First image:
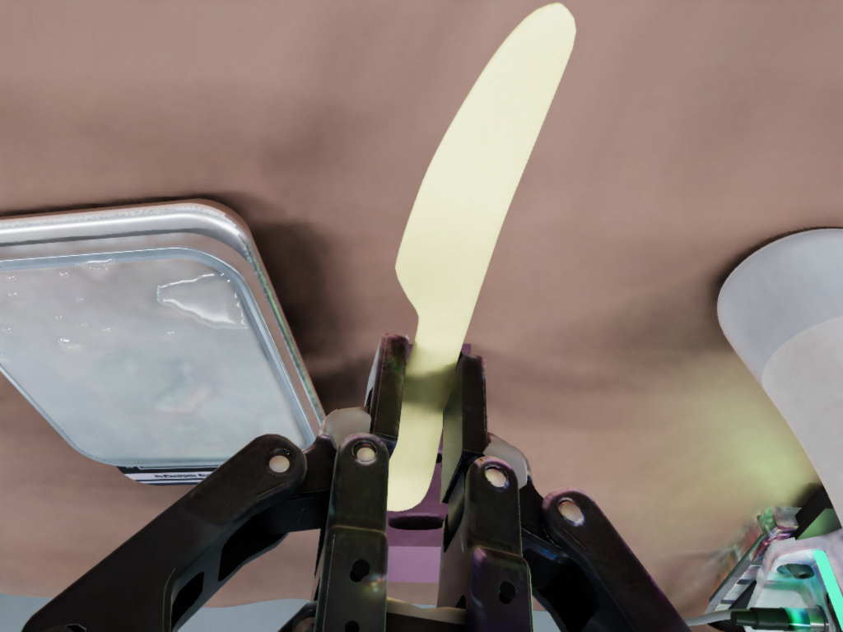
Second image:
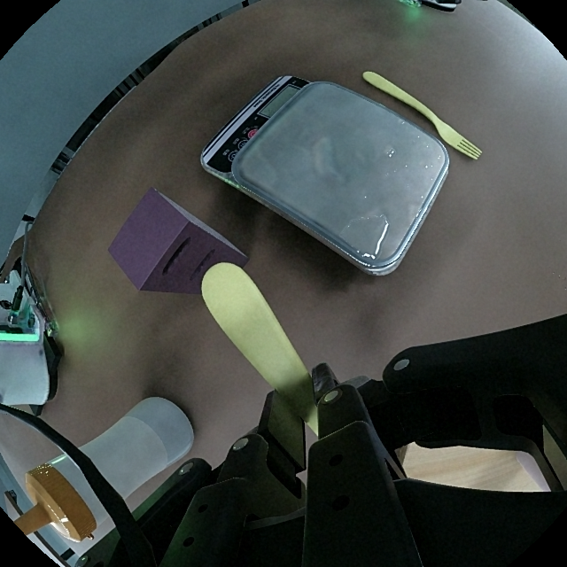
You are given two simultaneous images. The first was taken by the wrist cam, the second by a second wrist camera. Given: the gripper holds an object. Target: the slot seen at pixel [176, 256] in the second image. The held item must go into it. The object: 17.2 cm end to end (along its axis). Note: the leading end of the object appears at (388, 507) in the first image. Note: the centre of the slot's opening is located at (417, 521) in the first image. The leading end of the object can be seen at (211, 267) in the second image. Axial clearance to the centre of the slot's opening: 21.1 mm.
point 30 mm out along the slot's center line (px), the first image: (412, 481)
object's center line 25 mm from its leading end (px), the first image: (401, 467)
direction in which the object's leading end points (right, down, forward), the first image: [-0.21, 0.75, 0.63]
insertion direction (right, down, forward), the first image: [0.06, 0.72, 0.69]
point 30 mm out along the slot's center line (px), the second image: (217, 297)
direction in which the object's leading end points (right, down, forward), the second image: [-0.57, -0.82, 0.05]
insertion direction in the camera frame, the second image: [-0.76, -0.64, 0.14]
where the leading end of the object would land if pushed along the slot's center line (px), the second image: (182, 239)
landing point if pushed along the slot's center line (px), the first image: (393, 534)

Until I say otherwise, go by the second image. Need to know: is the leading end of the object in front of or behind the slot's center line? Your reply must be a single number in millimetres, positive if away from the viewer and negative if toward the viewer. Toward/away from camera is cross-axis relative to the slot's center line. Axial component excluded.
-7.4

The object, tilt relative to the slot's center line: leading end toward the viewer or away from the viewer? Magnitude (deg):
8° toward

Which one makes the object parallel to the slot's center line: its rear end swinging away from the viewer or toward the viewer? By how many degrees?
8° toward

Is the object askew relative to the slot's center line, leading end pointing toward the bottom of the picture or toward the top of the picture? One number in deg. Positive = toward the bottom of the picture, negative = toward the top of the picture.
-14

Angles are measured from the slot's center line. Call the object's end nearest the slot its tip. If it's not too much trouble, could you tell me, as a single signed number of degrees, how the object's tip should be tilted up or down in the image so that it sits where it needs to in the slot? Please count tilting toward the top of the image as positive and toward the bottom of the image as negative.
-14°

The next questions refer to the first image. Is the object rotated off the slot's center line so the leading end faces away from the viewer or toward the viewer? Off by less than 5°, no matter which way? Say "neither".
neither
